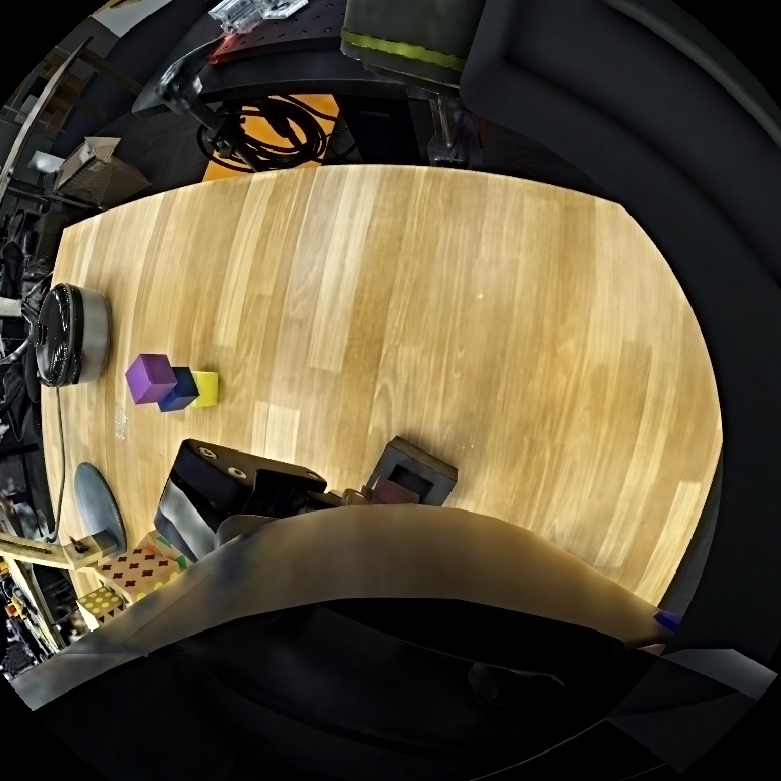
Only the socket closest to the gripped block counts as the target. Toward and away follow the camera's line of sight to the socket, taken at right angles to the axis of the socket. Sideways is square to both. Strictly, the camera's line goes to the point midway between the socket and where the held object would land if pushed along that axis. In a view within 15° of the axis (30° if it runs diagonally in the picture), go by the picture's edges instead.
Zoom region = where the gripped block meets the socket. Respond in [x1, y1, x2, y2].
[310, 430, 460, 580]
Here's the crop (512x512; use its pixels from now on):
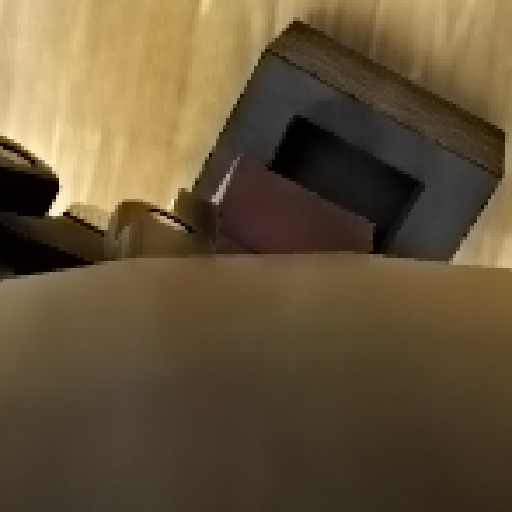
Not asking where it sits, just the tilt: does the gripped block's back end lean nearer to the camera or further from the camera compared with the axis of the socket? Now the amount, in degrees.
further, 5 deg
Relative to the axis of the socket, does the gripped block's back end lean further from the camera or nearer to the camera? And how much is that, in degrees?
further, 5 deg
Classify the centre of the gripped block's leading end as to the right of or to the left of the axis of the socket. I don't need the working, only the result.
left
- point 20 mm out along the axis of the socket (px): (304, 251)
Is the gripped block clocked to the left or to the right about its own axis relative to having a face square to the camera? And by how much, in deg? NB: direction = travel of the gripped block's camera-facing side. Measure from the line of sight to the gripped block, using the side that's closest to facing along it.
right, 14 deg
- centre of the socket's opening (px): (326, 208)
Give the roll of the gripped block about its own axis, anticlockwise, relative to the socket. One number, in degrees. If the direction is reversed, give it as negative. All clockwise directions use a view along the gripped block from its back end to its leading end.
-2
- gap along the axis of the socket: 12.5 mm
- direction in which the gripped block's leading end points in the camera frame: [0.14, -0.19, 0.97]
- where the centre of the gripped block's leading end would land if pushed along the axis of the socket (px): (287, 218)
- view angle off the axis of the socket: 23 deg
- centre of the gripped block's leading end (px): (272, 244)
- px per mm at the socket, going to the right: 5.6
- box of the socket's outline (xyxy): [229, 112, 426, 299]
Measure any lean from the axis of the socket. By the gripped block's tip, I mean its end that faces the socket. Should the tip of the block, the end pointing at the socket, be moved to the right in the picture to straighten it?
Yes
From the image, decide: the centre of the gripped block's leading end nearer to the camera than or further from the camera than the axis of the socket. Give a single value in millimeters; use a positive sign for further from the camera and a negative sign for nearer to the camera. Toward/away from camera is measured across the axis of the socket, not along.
5.1
